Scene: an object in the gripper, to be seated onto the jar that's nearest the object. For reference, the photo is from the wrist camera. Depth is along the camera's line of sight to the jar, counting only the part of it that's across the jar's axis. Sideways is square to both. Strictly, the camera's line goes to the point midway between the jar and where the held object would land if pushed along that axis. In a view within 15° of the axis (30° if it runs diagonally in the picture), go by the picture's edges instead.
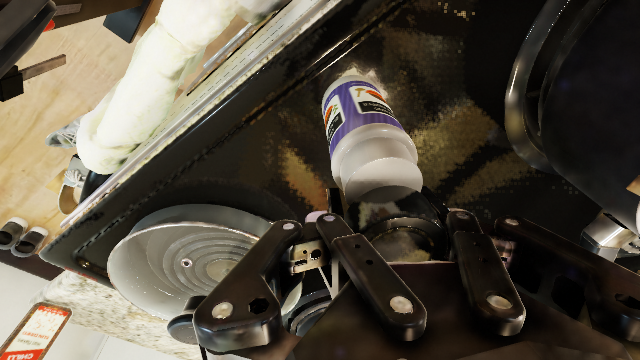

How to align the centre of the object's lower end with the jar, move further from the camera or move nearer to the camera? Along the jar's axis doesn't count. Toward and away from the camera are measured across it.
nearer

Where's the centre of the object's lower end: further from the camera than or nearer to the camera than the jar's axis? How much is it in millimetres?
further, 15.6 mm

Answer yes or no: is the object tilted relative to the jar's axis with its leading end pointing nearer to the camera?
no
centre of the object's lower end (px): (387, 221)
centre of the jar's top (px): (383, 190)
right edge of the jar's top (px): (422, 177)
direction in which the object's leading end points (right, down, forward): [-0.02, -0.53, 0.85]
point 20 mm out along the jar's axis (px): (394, 219)
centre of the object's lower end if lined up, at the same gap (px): (386, 198)
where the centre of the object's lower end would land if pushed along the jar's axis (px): (384, 212)
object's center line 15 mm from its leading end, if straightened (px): (395, 245)
